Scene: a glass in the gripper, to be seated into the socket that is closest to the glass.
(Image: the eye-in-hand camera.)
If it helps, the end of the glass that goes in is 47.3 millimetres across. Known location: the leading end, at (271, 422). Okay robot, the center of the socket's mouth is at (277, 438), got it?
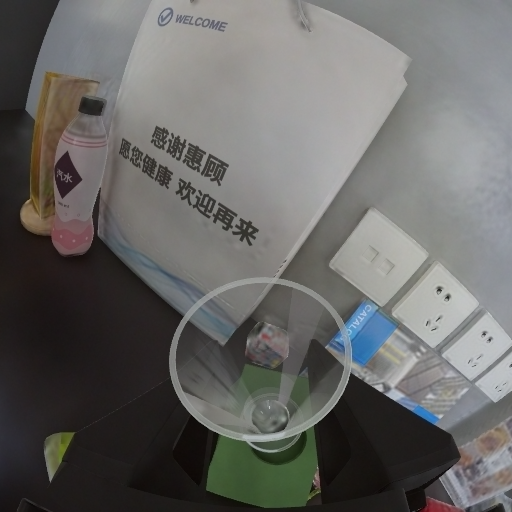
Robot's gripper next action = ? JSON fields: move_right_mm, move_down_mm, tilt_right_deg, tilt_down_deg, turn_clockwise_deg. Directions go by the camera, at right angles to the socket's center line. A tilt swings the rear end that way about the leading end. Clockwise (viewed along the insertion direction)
{"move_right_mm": 4.9, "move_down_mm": 12.4, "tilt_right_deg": 1, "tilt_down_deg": 4, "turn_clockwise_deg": 0}
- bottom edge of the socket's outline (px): (278, 465)
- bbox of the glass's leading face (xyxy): [239, 393, 303, 452]
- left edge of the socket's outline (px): (248, 438)
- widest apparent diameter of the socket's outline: 59 px
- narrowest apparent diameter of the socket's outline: 53 px
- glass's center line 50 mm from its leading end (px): (269, 410)
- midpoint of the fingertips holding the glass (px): (263, 350)
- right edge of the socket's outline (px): (306, 436)
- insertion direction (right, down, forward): [0.06, 0.67, 0.74]
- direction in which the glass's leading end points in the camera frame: [0.08, 0.72, 0.69]

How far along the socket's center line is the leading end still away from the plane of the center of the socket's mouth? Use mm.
Unclear when looking along the axis: about 24 to 48 mm. A side view would settle it.
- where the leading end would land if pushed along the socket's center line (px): (271, 425)
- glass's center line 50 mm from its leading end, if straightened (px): (271, 417)
